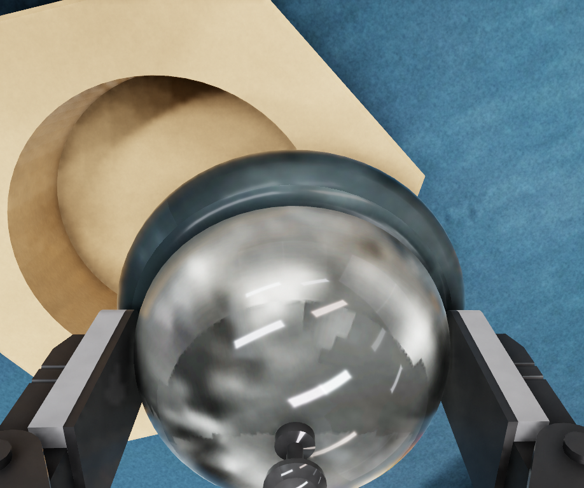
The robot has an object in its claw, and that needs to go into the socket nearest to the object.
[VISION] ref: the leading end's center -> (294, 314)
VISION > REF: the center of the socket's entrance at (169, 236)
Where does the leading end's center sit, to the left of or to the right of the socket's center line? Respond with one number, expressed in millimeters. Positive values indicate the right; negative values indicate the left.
35.4
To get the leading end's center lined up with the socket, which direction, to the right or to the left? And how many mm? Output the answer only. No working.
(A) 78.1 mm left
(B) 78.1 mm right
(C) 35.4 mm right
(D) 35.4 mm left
D
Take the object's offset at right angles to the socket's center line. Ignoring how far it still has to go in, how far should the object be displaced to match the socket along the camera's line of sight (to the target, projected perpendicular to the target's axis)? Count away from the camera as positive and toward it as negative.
-2.4 mm
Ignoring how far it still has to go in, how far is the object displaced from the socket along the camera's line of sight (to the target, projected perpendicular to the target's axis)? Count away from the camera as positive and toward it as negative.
+2.4 mm
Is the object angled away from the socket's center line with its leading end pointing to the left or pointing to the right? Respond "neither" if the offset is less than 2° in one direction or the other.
neither
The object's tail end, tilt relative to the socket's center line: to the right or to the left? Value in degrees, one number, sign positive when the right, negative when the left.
1
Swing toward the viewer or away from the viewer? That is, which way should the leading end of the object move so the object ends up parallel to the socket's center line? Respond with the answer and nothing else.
away
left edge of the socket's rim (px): (8, 194)
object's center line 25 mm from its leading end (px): (295, 379)
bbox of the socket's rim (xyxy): [7, 75, 324, 369]
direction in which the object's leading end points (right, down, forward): [-0.06, -0.41, 0.91]
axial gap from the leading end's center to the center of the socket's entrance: 22.1 mm
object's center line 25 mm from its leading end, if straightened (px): (295, 372)
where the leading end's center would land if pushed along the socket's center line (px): (294, 277)
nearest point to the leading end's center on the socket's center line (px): (149, 268)
